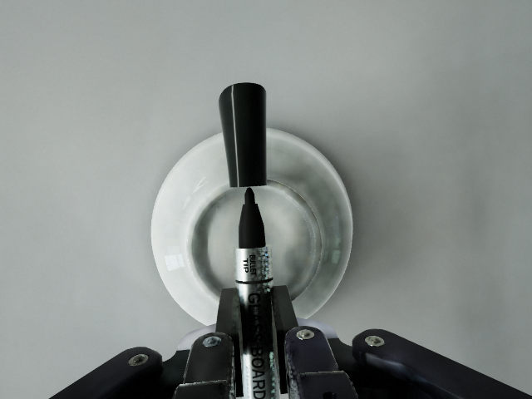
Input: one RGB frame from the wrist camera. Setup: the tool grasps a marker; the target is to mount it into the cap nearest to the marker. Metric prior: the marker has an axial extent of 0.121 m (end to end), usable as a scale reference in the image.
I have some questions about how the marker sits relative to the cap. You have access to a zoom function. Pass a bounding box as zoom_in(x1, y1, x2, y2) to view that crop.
zoom_in(200, 160, 300, 260)
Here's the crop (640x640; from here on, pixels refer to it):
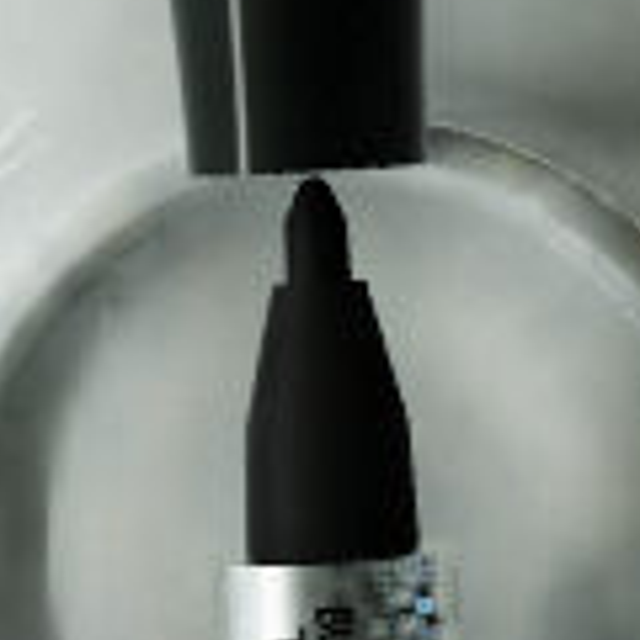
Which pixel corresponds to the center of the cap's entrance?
[308, 171]
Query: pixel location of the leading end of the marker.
[312, 175]
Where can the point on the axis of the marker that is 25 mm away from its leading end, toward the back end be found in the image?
[334, 570]
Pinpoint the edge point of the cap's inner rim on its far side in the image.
[308, 172]
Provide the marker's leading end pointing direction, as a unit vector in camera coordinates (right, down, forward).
[-0.06, -1.00, 0.03]
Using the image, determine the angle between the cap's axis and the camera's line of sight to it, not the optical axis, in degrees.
89°
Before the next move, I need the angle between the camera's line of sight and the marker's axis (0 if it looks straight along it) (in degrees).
86°
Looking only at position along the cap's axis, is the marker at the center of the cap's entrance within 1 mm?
yes
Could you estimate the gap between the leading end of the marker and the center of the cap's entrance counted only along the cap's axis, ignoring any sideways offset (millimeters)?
0.3 mm
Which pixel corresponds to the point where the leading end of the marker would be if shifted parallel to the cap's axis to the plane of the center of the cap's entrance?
[312, 170]
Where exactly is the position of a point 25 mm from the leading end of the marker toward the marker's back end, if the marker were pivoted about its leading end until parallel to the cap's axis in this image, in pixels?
[333, 567]
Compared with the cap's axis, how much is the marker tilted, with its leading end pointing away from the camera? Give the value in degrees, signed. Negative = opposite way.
4
